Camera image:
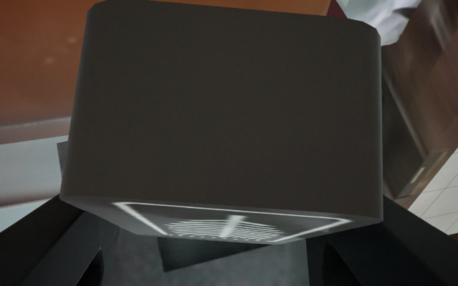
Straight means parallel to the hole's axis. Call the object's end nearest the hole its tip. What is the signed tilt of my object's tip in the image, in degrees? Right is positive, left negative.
2°
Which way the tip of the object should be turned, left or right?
It should be turned to the left.
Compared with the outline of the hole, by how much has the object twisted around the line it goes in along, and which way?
Clockwise, 18°.
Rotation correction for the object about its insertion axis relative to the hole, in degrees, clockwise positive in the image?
-18
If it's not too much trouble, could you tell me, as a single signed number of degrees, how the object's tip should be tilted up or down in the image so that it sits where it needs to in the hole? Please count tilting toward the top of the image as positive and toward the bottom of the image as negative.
-7°
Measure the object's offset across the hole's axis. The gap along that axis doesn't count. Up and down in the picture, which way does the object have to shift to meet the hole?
Down
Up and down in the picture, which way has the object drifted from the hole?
Up
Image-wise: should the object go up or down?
Down
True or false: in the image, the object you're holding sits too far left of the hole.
True
